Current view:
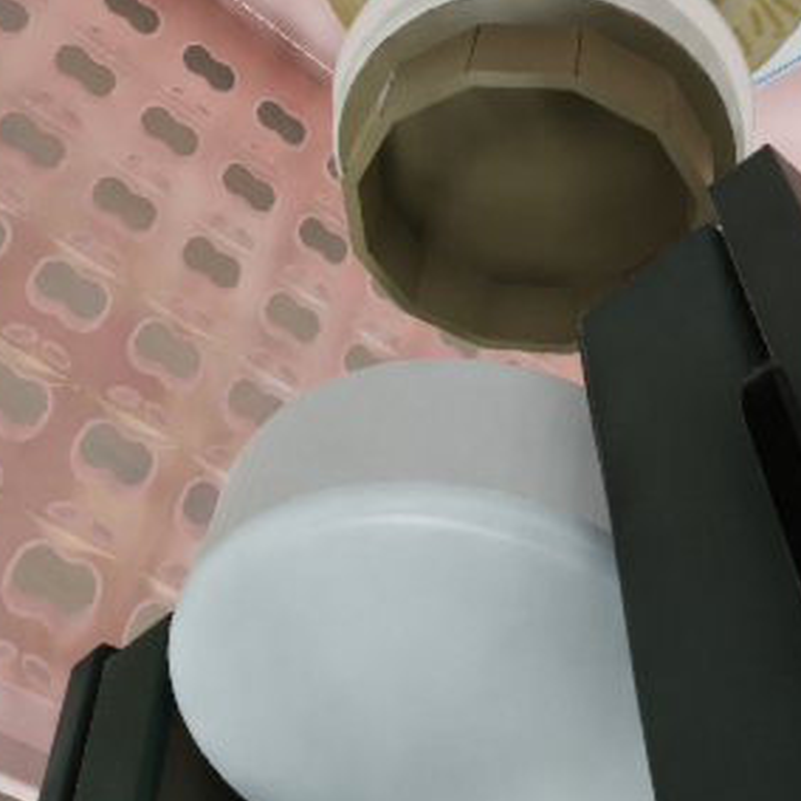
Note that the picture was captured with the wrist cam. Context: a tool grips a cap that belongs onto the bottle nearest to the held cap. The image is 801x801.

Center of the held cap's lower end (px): (474, 570)
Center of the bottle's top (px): (523, 229)
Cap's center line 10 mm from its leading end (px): (454, 688)
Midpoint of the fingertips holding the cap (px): (447, 492)
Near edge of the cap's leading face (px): (504, 359)
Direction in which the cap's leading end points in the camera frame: [0.15, -0.45, 0.88]
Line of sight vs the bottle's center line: 42°
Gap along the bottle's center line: 27.9 mm
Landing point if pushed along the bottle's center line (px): (511, 302)
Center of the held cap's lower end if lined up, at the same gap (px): (487, 497)
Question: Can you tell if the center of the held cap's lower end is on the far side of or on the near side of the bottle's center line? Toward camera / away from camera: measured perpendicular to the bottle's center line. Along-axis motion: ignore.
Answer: Far side
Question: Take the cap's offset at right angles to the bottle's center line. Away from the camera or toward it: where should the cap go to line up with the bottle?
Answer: Toward it
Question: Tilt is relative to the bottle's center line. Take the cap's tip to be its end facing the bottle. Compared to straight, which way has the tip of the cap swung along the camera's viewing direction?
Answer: Away from the camera
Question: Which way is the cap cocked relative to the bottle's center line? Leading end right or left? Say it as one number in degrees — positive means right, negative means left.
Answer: 1
